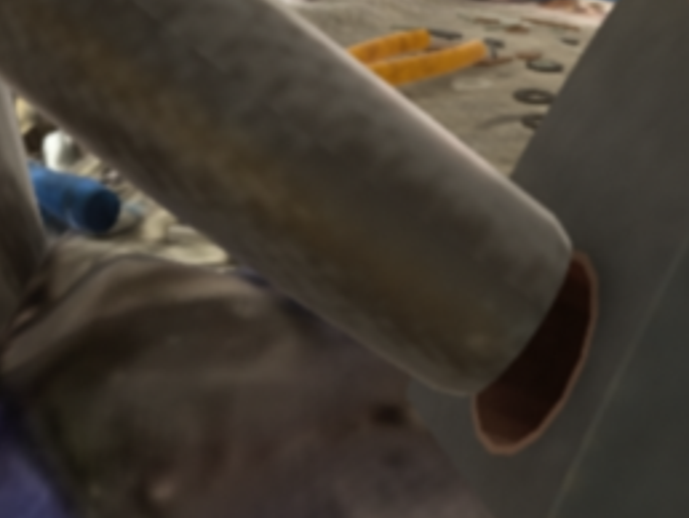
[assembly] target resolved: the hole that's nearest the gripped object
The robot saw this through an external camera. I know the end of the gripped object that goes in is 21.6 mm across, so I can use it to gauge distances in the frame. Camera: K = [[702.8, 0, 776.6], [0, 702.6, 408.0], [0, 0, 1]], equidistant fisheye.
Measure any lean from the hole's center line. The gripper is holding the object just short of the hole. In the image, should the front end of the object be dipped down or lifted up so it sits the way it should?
up
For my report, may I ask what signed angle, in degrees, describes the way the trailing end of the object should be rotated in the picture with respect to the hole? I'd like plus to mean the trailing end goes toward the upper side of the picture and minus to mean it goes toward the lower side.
-10°
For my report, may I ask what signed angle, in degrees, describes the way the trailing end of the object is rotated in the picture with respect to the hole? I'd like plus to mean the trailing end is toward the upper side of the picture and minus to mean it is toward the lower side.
+10°
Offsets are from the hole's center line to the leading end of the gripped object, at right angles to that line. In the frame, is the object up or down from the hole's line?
It's up from the line in the frame.
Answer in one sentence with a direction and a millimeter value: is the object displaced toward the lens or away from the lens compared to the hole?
It is displaced 3 mm toward the lens.
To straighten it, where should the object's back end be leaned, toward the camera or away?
It should be leaned toward the camera.
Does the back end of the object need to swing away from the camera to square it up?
No
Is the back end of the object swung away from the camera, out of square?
Yes
